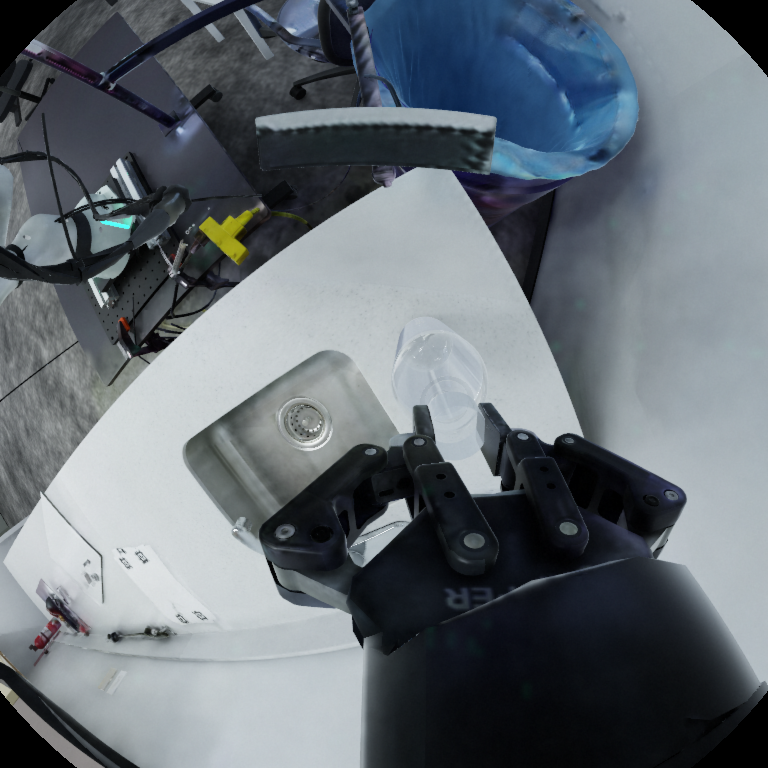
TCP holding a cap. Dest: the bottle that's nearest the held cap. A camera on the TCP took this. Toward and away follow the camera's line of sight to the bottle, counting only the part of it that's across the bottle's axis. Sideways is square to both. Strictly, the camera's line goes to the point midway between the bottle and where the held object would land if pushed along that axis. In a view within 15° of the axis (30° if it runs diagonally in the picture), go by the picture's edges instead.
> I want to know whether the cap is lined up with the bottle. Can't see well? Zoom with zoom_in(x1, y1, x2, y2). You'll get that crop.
zoom_in(380, 330, 510, 460)
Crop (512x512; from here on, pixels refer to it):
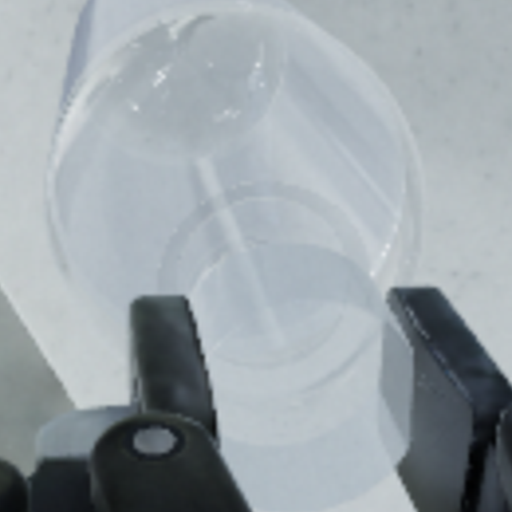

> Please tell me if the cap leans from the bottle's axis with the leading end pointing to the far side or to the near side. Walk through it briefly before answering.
If it were straight, the cap would be seen about 22° from end-on
It's seen about 28° from end-on
Its tail end leans 28 - 22 = 6° to the far side, so its leading end points to the near side
=> near side

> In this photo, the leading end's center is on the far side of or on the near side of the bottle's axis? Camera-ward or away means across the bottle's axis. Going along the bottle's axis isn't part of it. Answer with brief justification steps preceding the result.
Leading end at (282, 347), bottle at (265, 290)
Gap along the axis ≈ 28.6 mm
Pushed straight on, it lands at (258, 281)
Its miss has a component of 11.0 px to the near side
Scale that way ≈ 6.26 px/mm
Offset = 11.0 / 6.26 = 1.8 mm
=> near side
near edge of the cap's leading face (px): (247, 249)
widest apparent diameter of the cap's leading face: 226 px
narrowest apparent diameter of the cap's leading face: 198 px
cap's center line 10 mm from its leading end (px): (294, 383)
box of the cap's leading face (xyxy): [169, 242, 391, 445]
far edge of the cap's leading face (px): (313, 438)
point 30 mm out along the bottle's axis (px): (291, 361)
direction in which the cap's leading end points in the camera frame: [0.02, -0.35, 0.94]
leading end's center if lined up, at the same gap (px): (289, 358)
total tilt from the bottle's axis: 6°
